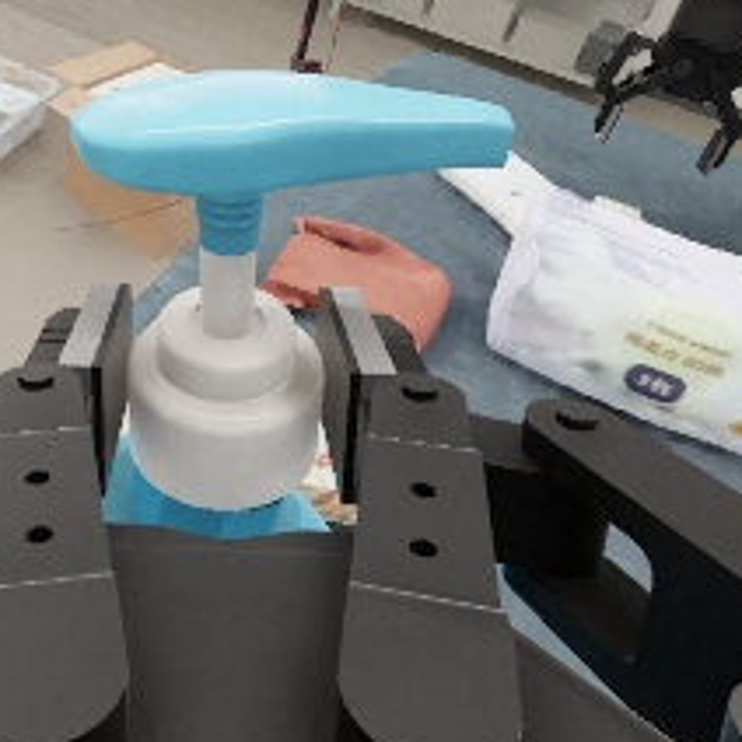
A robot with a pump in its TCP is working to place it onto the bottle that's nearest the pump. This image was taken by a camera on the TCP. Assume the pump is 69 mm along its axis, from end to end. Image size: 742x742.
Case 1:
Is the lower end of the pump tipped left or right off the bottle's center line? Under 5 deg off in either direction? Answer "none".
right

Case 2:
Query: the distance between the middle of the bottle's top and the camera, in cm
16.6 cm

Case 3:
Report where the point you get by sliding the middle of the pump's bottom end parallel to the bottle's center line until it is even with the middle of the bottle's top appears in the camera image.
[218, 450]

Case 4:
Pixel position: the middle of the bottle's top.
[219, 451]

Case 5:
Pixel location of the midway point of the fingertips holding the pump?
[223, 346]

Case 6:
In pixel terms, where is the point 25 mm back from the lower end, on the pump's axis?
[226, 329]

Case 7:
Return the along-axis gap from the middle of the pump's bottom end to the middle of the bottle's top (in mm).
4.3

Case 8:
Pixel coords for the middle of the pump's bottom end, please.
[223, 435]

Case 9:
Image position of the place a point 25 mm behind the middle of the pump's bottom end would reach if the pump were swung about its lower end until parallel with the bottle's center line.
[254, 334]

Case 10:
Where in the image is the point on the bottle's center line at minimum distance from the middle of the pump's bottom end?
[224, 436]
